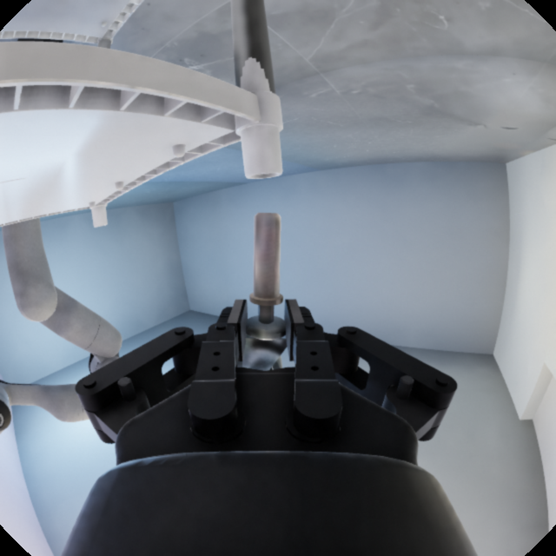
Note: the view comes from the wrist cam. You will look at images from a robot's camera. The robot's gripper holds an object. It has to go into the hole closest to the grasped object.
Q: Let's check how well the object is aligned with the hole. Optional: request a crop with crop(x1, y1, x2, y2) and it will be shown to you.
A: crop(180, 140, 340, 300)
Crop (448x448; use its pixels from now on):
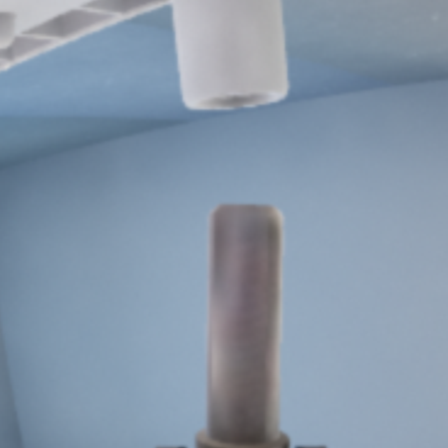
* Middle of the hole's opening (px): (236, 100)
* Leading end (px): (246, 205)
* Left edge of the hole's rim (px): (196, 105)
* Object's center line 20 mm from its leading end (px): (242, 306)
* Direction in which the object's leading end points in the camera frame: [0.04, -0.97, -0.23]
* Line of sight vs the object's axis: 89°
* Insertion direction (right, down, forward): [-0.10, -0.96, -0.25]
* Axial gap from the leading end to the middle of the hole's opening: 20.4 mm
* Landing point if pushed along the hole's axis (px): (235, 102)
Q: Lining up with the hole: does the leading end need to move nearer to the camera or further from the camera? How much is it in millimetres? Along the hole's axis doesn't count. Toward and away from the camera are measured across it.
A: Can't tell exactly from this view: somewhere between 5.0 mm nearer and 8.0 mm further. I'd look again from closer, or from another side.
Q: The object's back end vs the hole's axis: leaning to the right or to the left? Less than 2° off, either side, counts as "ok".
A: Left
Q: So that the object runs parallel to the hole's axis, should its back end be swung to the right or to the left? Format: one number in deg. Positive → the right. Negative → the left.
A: 8
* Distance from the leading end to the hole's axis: 2.2 mm
